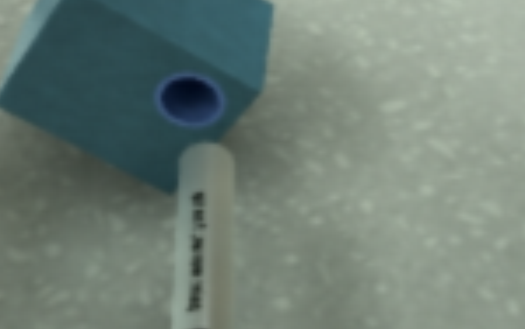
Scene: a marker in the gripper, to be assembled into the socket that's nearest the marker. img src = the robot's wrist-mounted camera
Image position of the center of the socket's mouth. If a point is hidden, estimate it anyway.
(190, 100)

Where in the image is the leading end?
(206, 159)

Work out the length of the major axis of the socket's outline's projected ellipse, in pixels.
59

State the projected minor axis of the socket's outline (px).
44

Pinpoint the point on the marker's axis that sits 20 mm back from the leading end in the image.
(205, 231)

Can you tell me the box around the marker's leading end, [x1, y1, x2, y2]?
[179, 139, 233, 178]

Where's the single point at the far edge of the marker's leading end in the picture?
(203, 178)

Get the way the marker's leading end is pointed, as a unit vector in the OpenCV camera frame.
[-0.03, -0.70, 0.71]

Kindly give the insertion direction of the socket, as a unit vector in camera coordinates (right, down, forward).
[0.08, -0.70, 0.71]

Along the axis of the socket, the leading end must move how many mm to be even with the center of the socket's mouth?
20.6 mm

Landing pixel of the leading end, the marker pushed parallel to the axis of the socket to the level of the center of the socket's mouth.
(218, 93)

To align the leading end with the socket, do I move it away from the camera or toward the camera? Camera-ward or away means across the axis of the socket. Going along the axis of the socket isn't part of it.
Away

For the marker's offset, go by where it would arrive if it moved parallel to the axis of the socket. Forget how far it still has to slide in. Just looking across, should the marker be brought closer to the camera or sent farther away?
farther away

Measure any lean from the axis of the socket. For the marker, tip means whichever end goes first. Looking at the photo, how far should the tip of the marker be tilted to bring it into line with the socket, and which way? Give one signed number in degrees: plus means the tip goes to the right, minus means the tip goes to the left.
5.9°

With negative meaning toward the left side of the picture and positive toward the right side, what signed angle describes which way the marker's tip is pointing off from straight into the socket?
-5.9°
